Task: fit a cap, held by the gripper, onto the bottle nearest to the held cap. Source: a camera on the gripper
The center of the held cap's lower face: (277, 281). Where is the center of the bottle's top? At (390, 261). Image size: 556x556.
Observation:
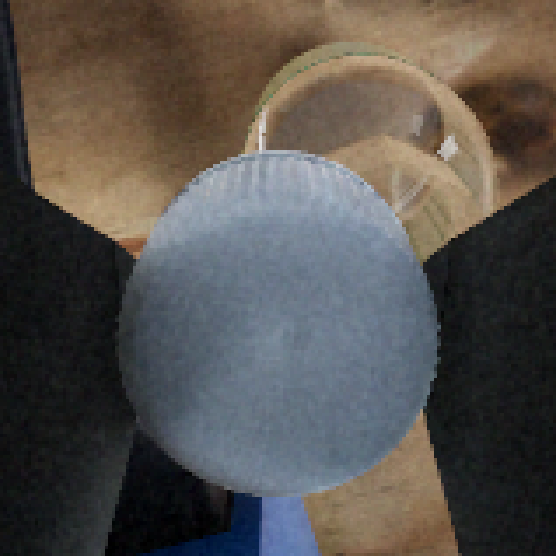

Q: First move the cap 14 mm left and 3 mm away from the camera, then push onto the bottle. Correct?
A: No. That move goes the wrong way. Shift the cap 14 mm right and 3 mm away from the camera. Then guide it straight on.
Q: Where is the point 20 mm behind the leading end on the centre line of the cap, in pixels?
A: (277, 342)
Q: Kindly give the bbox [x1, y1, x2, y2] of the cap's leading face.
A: [144, 149, 411, 405]
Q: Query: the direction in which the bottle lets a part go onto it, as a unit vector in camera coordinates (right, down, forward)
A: [0.01, -0.25, 0.97]
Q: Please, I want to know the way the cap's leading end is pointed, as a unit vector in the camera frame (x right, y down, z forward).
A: [0.01, -0.22, 0.97]
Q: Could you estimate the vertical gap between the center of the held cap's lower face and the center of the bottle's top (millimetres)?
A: 10 mm
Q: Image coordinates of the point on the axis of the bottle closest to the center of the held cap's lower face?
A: (399, 286)
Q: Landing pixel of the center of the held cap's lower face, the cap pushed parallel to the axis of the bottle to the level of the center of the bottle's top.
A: (278, 257)
